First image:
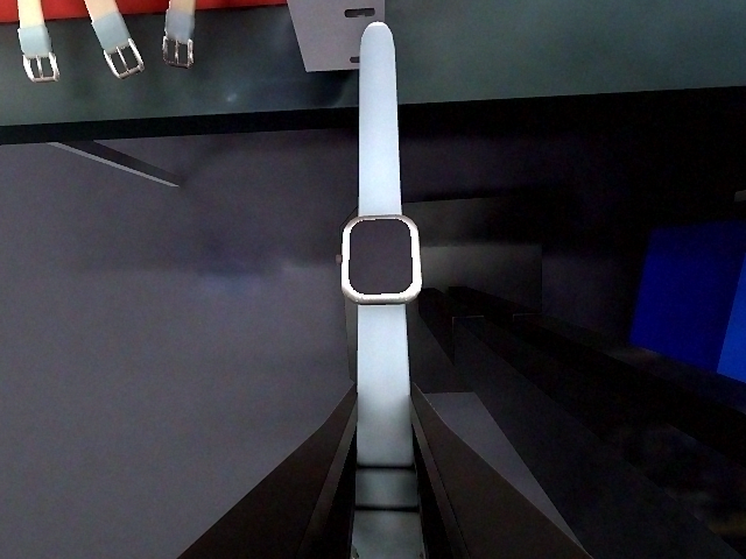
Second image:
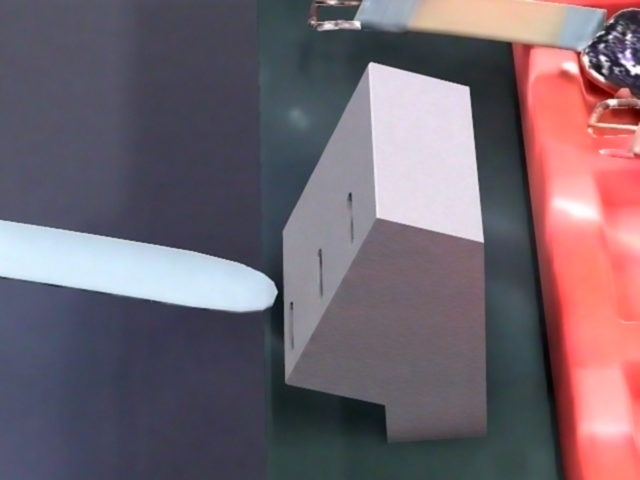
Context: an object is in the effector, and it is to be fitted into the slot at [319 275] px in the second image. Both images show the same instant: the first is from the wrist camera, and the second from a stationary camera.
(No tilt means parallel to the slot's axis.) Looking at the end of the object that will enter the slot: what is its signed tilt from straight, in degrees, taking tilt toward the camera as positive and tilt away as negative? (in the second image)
3°
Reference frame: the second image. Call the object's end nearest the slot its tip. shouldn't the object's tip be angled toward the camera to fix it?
no
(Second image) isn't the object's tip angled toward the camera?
yes
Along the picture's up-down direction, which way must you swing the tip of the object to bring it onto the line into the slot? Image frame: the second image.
Downward
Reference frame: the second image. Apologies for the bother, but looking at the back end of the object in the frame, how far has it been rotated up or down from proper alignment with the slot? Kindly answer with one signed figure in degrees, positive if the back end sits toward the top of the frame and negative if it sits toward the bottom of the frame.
-3°
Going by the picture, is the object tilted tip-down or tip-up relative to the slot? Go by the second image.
tip-up
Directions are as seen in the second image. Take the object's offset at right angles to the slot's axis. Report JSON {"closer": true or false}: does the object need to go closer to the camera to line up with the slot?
{"closer": false}
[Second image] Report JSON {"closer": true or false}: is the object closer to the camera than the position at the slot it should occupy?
{"closer": true}
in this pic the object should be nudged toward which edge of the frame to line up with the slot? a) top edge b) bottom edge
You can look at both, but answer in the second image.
a
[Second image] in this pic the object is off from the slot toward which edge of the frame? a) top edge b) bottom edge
b
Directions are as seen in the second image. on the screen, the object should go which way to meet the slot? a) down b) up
b
